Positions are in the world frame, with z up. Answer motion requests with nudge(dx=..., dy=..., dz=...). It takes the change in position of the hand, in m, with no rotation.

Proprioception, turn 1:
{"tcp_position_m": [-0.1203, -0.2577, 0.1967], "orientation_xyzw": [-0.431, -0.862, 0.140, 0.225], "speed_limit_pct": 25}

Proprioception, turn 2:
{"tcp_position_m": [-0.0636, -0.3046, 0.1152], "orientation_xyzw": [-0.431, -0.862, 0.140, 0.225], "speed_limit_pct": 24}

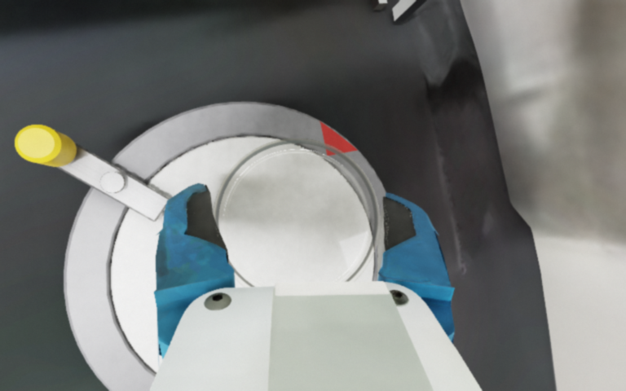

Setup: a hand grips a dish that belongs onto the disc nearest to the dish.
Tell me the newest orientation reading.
[-0.431, -0.862, 0.140, 0.225]
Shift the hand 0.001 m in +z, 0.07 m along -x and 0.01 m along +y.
nudge(dx=-0.0700, dy=0.0100, dz=0.0010)
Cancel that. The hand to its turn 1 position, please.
nudge(dx=-0.0567, dy=0.0469, dz=0.0815)
